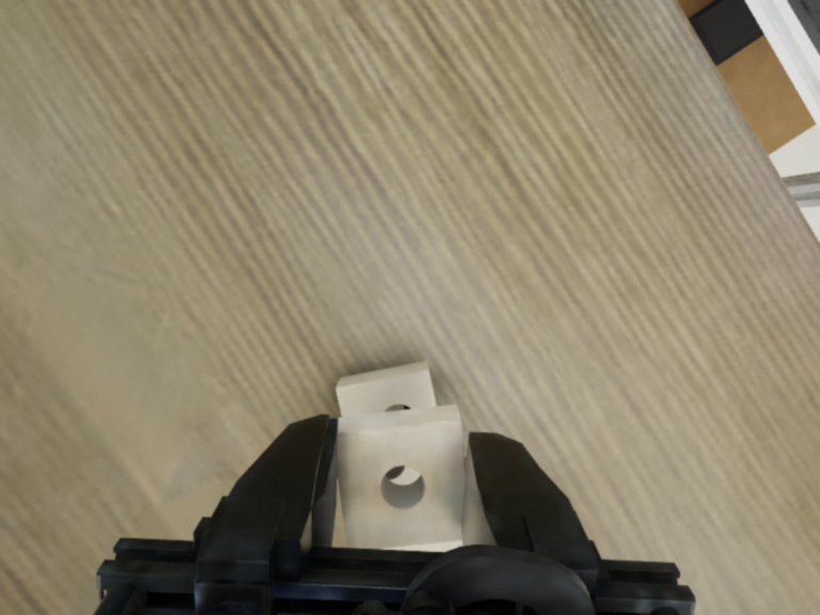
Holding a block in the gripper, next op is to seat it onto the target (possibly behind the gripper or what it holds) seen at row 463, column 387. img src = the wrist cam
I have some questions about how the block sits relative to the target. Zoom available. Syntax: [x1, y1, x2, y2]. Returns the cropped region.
[290, 380, 470, 560]
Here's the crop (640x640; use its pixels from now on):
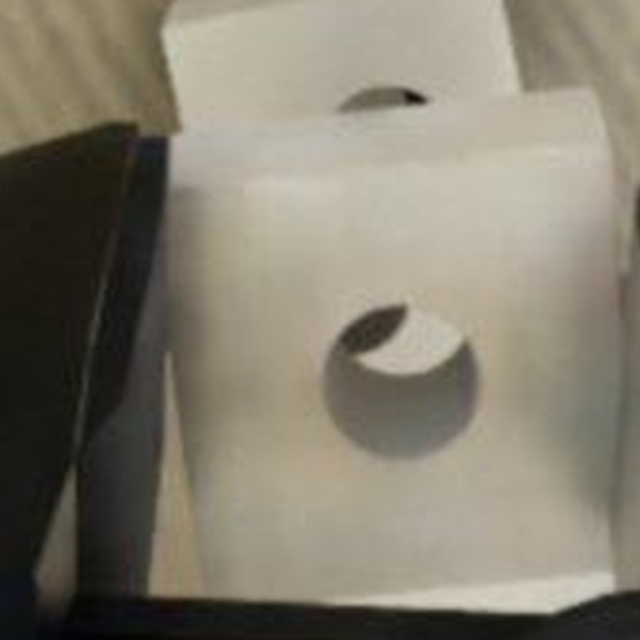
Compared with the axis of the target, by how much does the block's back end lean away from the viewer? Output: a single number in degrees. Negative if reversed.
0
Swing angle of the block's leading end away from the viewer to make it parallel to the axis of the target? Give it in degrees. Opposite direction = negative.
0
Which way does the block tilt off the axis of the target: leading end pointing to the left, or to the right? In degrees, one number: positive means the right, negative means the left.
0
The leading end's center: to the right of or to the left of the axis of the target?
right
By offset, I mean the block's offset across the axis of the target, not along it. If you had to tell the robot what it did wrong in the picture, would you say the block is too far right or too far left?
I'd say it's too far right.
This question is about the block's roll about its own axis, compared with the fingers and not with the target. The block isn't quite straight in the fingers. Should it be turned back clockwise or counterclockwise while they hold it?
It should be turned back clockwise, 9 degrees.
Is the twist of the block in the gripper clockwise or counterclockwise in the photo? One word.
counterclockwise
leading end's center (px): [403, 304]
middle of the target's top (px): [346, 297]
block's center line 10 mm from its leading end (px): [403, 355]
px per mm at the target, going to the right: 13.8
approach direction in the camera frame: [-0.01, -0.11, 0.99]
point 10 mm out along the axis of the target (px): [342, 348]
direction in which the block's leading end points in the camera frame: [-0.01, -0.10, 0.99]
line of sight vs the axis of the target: 20 degrees
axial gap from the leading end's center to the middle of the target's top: 1.3 mm
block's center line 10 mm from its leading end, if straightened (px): [403, 356]
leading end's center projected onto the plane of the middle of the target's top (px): [403, 298]
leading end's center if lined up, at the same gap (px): [346, 304]
